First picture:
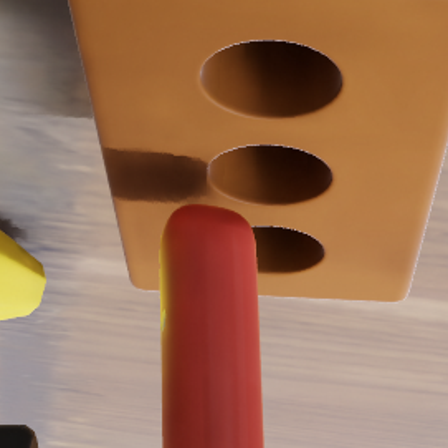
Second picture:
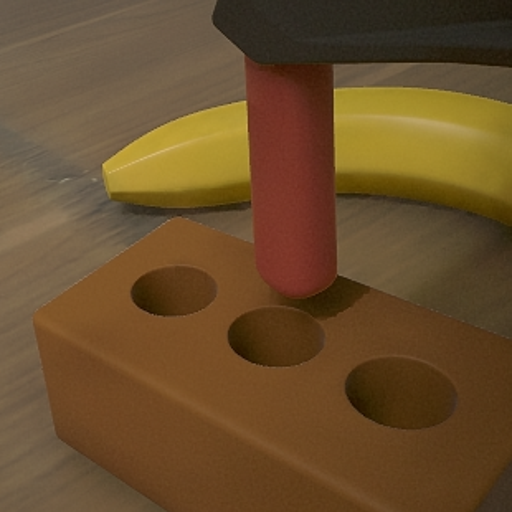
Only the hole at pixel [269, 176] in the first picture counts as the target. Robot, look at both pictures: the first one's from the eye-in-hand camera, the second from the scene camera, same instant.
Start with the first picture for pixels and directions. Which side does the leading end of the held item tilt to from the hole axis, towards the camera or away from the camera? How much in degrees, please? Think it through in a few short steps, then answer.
If it were straight, the held item would be seen about 63° from end-on
It's seen about 62° from end-on
Its tail end leans 63 - 62 = 1° towards the camera, so its leading end points away from the camera
Final answer: 1 degree away
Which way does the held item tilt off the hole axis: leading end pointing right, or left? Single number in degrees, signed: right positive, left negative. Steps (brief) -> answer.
Leading end at [206, 213]
30 mm back along its center line: [195, 404]
If it were straight, that would be at [194, 405]
The difference has a component of 1.7 px right
At about 7.01 px/mm, that's 1.7 / 7.01 = 0.2 mm
Its tail end leans asin(0.2 / 30) = 0° that way
Final answer: 0
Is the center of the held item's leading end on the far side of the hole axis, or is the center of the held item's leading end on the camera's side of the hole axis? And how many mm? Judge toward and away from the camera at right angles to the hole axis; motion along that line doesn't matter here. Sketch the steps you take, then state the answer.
The first picture: leading end at [206, 213], hole at [269, 176]
The second picture: leading end at [296, 286], hole at [275, 335]
Let g be the gap along the axis, d the offset away from the first picture's camera, and s the offset to the right in the first picture
s ≈ -9.8 mm
In the first picture it looks 6.2 mm out along the axis: 0.88 g + 0.48 d + 0.01 s = 6.2
In the second picture it looks 4.1 mm across the axis (right is positive): -0.81 d - 0.59 s = 4.1
Solving: g = 6.0 mm, d = 2.1 mm
Final answer: 2.1 mm to the far side
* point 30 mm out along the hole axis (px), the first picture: [264, 362]
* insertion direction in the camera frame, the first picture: [0.07, -0.77, 0.63]
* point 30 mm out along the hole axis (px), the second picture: [277, 213]
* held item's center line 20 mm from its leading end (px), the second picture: [299, 207]
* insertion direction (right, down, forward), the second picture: [0.12, 0.82, 0.56]
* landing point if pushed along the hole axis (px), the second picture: [295, 308]
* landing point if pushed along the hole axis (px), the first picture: [208, 179]
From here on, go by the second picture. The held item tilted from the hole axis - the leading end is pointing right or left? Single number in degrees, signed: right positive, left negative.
0
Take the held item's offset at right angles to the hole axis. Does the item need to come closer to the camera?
Yes.
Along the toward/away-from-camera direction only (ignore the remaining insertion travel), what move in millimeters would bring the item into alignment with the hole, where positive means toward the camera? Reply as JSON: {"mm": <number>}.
{"mm": 9.2}
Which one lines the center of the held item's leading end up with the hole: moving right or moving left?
left
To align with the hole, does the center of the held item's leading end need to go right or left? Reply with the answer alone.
left
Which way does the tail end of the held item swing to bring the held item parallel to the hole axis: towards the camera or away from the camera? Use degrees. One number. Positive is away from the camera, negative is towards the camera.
+1
